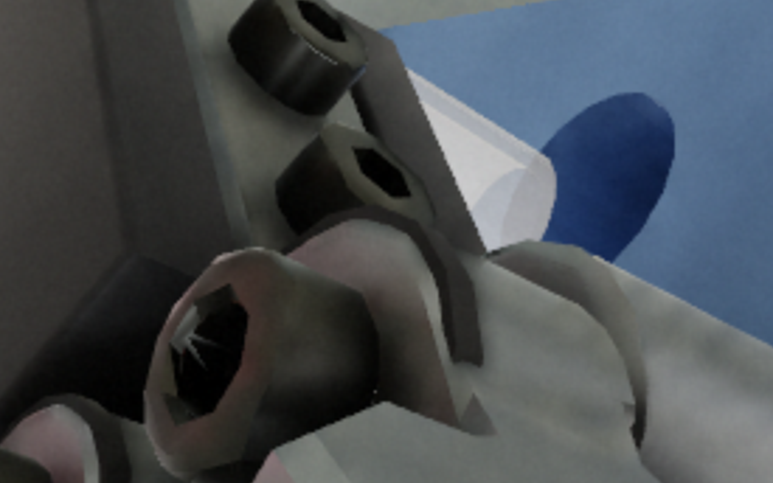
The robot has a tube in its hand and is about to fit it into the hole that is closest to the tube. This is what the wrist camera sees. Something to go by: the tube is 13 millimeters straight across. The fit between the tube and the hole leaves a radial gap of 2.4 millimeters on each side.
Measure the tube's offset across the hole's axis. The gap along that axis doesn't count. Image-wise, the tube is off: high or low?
Low
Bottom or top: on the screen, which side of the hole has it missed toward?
bottom
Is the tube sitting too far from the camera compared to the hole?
Yes
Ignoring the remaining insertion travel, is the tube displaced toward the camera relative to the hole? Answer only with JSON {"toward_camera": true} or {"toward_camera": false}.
{"toward_camera": false}
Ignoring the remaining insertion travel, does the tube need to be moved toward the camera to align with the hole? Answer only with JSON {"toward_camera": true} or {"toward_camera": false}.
{"toward_camera": true}
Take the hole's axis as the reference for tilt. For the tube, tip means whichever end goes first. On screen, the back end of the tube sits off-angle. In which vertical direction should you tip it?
Up
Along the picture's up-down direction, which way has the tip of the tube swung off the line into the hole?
Upward
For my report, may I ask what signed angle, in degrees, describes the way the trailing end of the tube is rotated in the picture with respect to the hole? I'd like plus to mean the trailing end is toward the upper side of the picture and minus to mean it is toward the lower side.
-4°
